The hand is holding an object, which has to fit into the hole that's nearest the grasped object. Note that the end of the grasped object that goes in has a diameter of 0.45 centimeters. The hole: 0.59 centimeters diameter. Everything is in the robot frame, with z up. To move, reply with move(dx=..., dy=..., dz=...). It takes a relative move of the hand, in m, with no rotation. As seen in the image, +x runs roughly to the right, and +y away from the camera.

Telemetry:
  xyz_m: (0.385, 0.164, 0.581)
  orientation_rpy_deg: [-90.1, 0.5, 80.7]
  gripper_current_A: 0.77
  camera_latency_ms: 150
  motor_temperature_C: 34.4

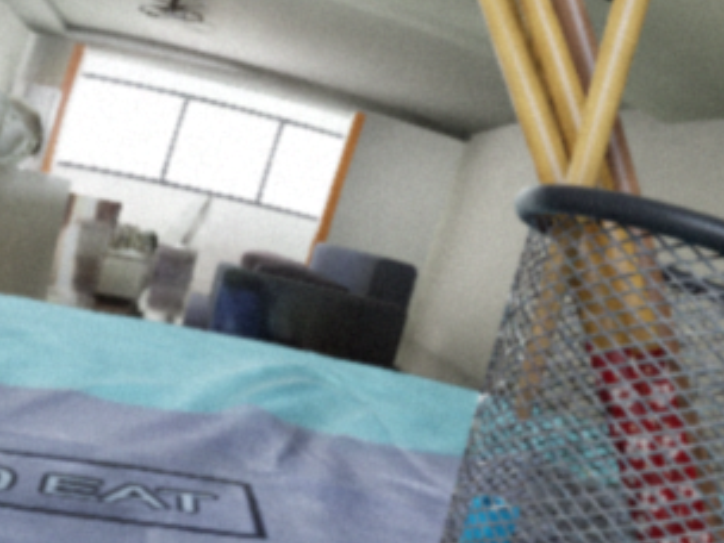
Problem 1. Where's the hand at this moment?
(0.385, 0.164, 0.581)
